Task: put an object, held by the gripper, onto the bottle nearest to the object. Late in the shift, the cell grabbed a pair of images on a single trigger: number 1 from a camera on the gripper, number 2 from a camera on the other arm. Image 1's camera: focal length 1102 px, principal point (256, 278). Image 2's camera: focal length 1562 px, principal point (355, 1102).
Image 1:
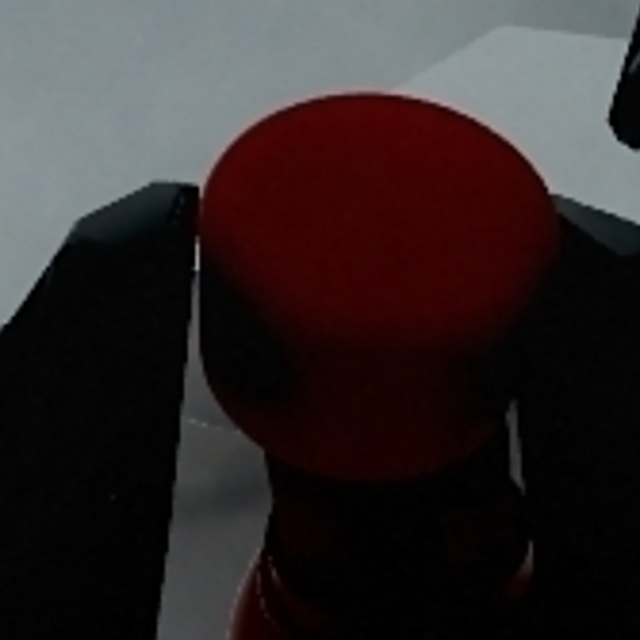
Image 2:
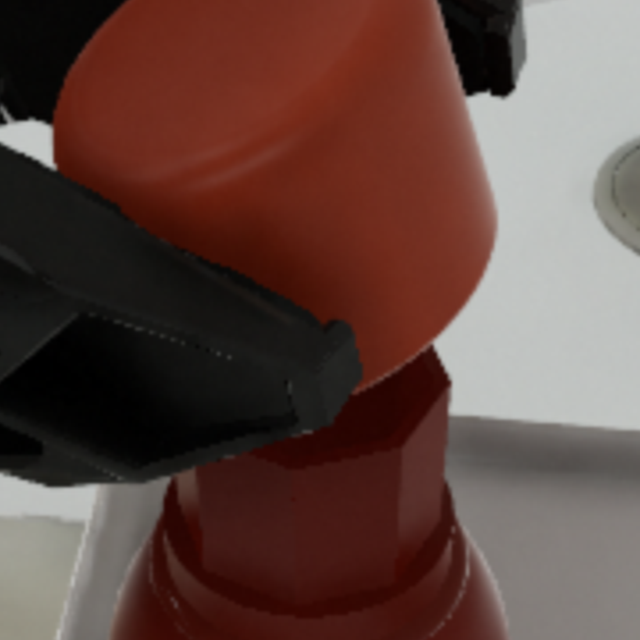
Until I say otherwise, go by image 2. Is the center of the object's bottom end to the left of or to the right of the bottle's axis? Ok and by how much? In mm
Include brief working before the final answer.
Bottom at (322, 279), bottle at (309, 372)
Gap along the axis ≈ 7.7 mm
Pushed straight on, it lands at (322, 361)
Its miss has a component of 13.3 px right
Scale that way ≈ 11.44 px/mm
Offset = 13.3 / 11.44 = 1.2 mm
=> right, 1.2 mm

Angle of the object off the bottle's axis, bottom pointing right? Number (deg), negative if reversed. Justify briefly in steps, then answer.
Bottom at (322, 279)
20 mm back along its center line: (224, 43)
If it were straight, that would be at (322, 20)
The difference has a component of 98.8 px left
At about 13.86 px/mm, that's 98.8 / 13.86 = 7.1 mm
Its back end leans asin(7.1 / 20) = 21° that way, so its bottom points right
=> 21

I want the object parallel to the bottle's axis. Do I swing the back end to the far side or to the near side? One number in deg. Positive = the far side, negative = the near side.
2

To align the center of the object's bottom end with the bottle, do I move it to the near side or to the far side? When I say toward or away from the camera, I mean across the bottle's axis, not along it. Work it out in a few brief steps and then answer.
Image 2: bottom at (322, 279), bottle at (309, 372)
Image 1: bottom at (358, 345), bottle at (384, 409)
Let g be the gap along the axis, d the offset away from image 2's camera, and s the offset to the right in image 2
s ≈ 1.2 mm
In image 2 it looks 7.0 mm out along the axis: 0.8 g + 0.6 d = 7.0
In image 1 it looks -1.7 mm across the axis (right is positive): -0.9 d - 0.43 s = -1.7
Solving: g = 7.8 mm, d = 1.3 mm
=> near side
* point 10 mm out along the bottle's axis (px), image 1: (374, 326)
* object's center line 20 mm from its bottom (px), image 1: (382, 199)
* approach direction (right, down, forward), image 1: [0.15, 0.85, 0.51]
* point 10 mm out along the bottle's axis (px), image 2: (308, 264)
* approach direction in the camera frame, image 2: [-0.02, 0.47, 0.88]
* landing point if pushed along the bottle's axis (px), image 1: (366, 408)

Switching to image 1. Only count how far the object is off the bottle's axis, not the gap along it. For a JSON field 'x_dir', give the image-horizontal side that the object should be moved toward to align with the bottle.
right

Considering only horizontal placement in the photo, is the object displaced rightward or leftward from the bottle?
It's displaced leftward.
